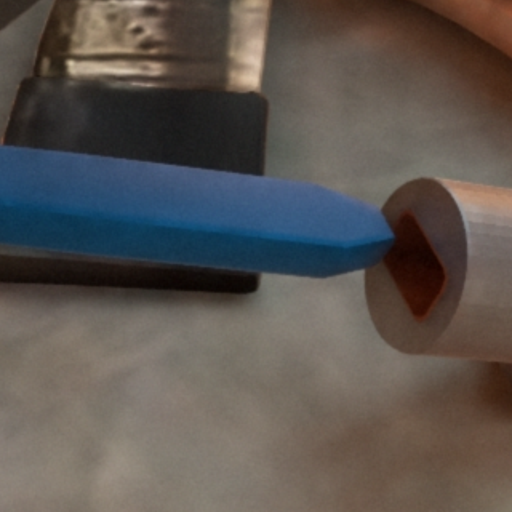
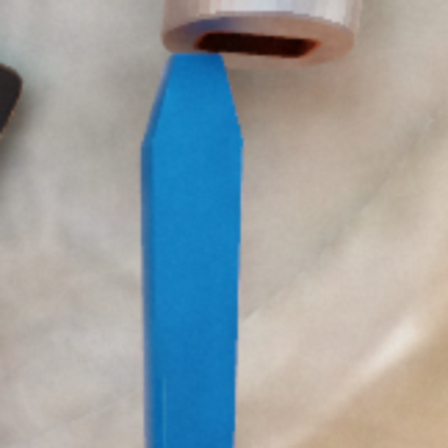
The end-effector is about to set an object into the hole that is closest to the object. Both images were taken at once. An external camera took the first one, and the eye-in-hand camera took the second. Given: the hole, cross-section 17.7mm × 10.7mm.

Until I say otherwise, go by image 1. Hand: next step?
Swing the object's back end 7° away from the camera, pivoting on its leading end. Roll it 5° counterclockwise, as seen from its back end. Shift the object 4.0 mm down in the image and 8.9 mm towards the camera. Then slide it straight in.
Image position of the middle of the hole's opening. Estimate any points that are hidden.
(413, 265)
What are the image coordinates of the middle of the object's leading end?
(376, 237)
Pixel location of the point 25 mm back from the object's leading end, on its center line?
(261, 224)
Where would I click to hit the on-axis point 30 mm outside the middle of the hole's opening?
(260, 247)
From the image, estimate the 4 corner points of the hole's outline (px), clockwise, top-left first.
(408, 207), (448, 277), (419, 324), (380, 253)
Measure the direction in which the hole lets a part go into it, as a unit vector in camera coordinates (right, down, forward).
[0.86, 0.09, 0.50]
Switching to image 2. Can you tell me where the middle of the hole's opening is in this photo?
(255, 45)
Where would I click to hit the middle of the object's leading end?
(192, 58)
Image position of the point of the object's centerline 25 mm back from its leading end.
(191, 223)
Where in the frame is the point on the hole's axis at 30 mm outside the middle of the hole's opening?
(230, 245)
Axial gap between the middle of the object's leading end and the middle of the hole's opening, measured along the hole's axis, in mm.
2.1 mm
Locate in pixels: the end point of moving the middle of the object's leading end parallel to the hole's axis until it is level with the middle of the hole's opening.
(193, 44)
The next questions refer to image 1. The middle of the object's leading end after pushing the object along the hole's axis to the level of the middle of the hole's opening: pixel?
(386, 238)
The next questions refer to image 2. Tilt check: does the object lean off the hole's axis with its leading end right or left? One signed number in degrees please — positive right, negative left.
-7
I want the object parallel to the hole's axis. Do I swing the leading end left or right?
Right
